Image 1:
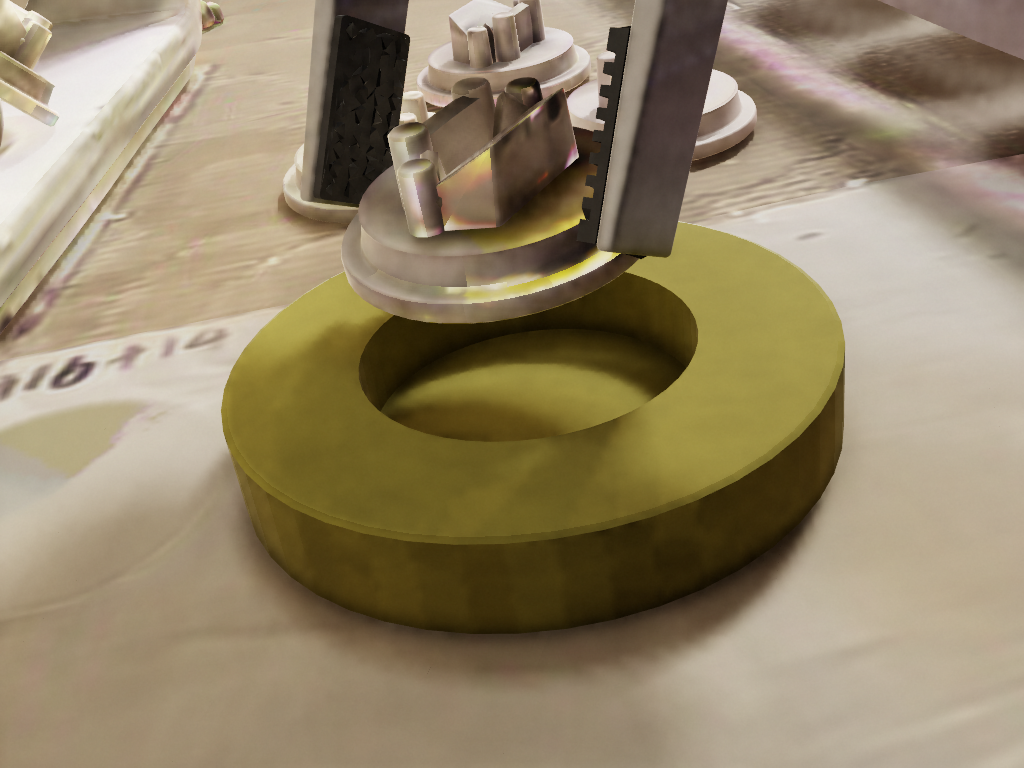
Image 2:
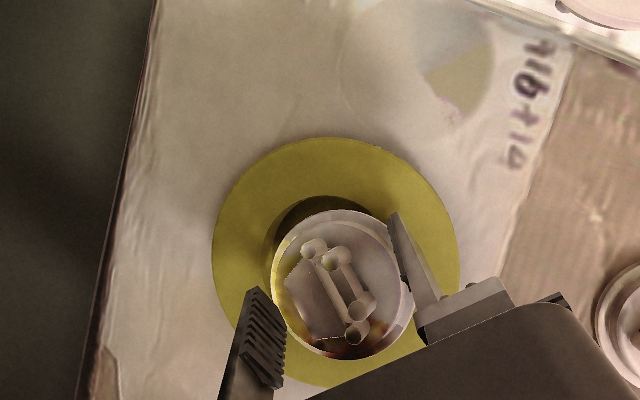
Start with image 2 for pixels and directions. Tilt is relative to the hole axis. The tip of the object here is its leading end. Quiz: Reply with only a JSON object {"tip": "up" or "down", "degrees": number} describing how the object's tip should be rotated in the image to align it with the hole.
{"tip": "up", "degrees": 4}

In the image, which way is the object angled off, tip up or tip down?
Tip down

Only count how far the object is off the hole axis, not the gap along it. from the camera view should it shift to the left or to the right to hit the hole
to the left

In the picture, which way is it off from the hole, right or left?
right

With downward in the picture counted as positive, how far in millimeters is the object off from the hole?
+2.9 mm

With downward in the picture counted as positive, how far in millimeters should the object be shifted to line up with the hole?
-2.9 mm

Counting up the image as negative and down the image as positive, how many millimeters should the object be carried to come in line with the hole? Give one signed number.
-2.9 mm

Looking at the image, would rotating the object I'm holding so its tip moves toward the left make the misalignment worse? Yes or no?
No

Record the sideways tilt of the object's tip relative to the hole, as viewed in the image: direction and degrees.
Right, 2°

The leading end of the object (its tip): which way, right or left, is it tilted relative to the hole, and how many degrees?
Right, 2°
